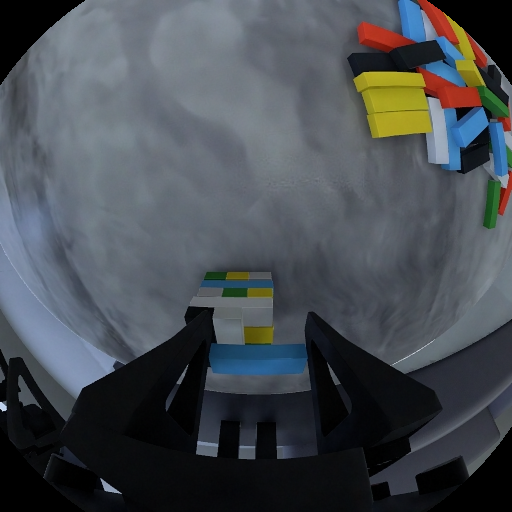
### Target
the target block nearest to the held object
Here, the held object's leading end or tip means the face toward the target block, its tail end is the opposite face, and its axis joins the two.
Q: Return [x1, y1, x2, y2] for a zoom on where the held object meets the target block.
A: [180, 270, 330, 420]
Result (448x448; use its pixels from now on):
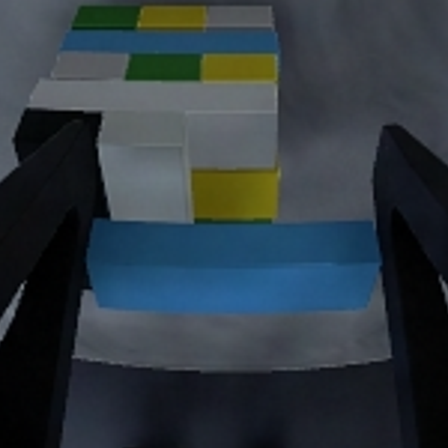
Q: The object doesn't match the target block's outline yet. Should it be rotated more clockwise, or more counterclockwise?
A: It should be rotated more counterclockwise.
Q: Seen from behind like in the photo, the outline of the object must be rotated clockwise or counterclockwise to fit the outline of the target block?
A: counterclockwise
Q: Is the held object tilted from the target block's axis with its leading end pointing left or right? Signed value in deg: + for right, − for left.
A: -1
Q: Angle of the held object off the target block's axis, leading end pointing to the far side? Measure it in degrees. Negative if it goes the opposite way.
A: 0
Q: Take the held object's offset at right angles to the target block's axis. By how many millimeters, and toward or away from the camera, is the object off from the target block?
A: 8.1 mm toward the camera.
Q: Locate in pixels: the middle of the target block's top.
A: [235, 197]
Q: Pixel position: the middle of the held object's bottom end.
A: [233, 248]
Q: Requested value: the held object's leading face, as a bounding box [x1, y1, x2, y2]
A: [93, 217, 373, 268]
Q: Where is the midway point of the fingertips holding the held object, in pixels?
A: [235, 151]
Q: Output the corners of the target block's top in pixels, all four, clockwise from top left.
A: [188, 171], [280, 170], [278, 220], [193, 221]
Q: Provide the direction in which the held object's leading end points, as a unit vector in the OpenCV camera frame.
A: [0.00, -0.45, 0.89]
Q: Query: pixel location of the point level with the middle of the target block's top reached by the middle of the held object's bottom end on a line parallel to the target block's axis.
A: [233, 172]
